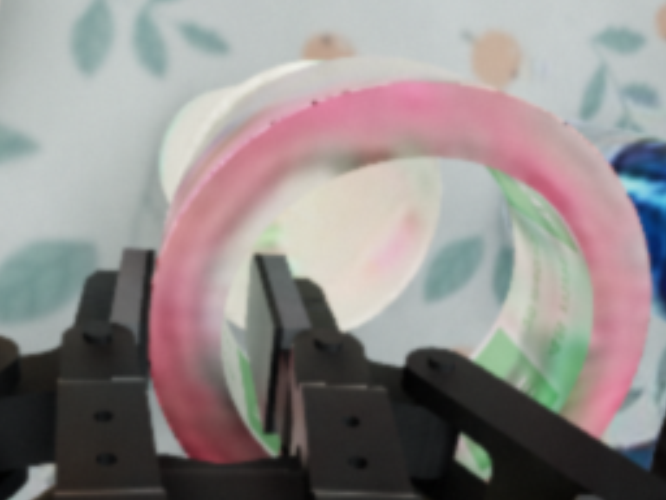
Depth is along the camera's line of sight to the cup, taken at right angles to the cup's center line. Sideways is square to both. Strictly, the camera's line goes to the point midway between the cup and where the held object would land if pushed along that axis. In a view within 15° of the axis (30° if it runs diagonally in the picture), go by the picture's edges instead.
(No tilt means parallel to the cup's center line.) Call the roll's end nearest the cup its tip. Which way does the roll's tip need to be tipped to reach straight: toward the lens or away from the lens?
Toward the lens, by 10°.

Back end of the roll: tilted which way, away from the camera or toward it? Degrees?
Toward the camera, 10°

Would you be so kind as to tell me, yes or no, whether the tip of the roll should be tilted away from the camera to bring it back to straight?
No

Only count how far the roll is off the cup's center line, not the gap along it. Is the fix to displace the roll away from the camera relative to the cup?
No

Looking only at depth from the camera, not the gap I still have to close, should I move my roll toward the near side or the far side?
Toward the near side.

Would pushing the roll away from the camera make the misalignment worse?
Yes

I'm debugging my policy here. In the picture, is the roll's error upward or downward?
Downward

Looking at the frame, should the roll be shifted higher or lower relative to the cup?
Higher

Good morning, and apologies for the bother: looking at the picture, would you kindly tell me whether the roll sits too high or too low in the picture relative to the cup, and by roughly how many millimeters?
Too low, by 7.7 mm

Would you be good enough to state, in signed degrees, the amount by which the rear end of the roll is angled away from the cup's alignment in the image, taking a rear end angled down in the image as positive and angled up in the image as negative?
+10°

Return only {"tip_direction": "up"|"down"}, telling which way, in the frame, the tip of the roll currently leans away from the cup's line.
{"tip_direction": "up"}

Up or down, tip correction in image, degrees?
Down 10°
